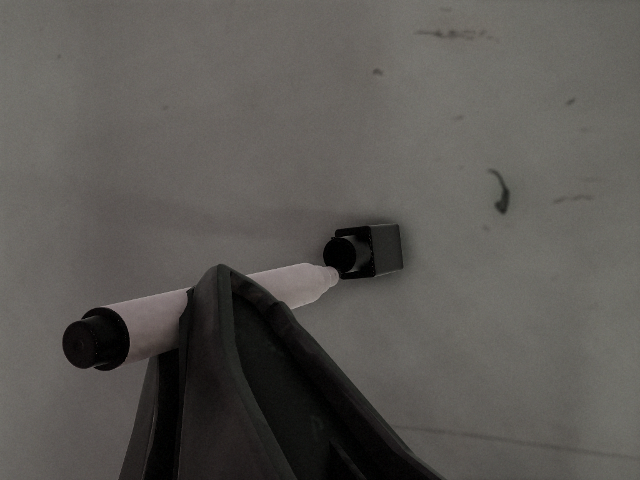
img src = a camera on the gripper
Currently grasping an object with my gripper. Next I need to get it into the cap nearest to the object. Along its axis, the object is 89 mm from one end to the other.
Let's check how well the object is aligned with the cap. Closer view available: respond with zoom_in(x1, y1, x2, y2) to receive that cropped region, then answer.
zoom_in(280, 230, 400, 350)
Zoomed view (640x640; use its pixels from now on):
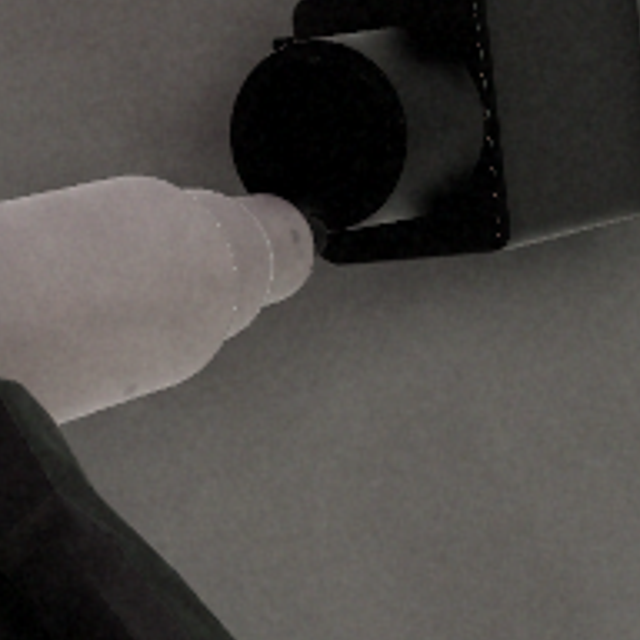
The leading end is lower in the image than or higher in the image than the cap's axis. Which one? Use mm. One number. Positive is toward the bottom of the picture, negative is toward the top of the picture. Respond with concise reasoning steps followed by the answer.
Leading end at (312, 234), cap at (315, 136)
Gap along the axis ≈ 3.0 mm
Pushed straight in, it lands at (337, 229)
Its miss has a component of 94.8 px toward the bottom of the picture
Scale that way ≈ 21.15 px/mm
Offset = 94.8 / 21.15 = 4.5 mm
Final answer: 4.5
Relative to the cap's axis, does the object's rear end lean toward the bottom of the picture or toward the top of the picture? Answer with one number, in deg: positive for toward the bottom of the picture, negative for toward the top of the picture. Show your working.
Leading end at (312, 234)
20 mm back along its center line: (121, 287)
If it were straight, that would be at (119, 277)
The difference has a component of 10.1 px toward the bottom of the picture
At about 23.9 px/mm, that's 10.1 / 23.9 = 0.4 mm
Its rear end leans asin(0.4 / 20) = 1° that way, so its leading end points toward the top of the picture
Final answer: 1
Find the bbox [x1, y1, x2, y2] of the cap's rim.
[244, 59, 388, 214]
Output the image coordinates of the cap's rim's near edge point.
(387, 122)
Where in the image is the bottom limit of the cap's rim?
(330, 214)
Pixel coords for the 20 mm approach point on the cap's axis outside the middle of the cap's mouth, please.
(126, 168)
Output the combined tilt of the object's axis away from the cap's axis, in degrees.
1
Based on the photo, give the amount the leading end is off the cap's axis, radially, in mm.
4.5
